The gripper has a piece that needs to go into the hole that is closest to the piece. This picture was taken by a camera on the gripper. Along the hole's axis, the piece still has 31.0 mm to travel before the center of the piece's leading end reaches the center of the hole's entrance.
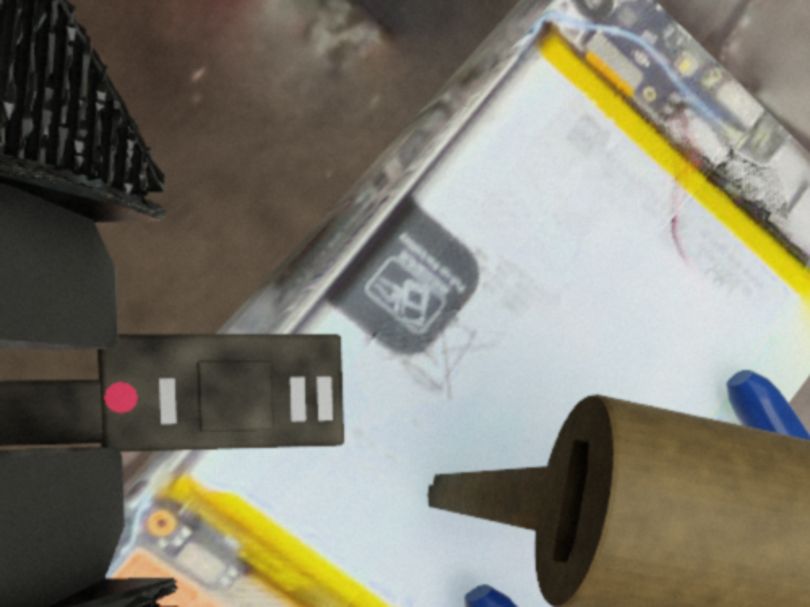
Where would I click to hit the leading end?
[340, 389]

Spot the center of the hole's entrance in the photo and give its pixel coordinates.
[572, 500]

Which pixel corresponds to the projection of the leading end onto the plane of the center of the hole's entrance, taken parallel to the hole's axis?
[589, 440]

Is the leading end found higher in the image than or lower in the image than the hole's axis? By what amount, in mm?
7.8 mm higher

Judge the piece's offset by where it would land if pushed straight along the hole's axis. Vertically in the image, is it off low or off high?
High

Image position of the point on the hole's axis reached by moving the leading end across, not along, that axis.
[324, 454]

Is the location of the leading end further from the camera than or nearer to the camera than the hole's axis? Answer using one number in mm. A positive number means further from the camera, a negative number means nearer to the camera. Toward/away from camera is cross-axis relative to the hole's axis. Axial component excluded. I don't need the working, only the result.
-2.1

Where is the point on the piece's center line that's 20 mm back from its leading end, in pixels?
[158, 392]

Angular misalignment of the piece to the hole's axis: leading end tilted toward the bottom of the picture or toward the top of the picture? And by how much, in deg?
12.5 degrees up

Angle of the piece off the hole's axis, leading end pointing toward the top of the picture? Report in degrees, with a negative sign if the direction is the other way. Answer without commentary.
12.5

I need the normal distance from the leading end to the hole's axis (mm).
8.1
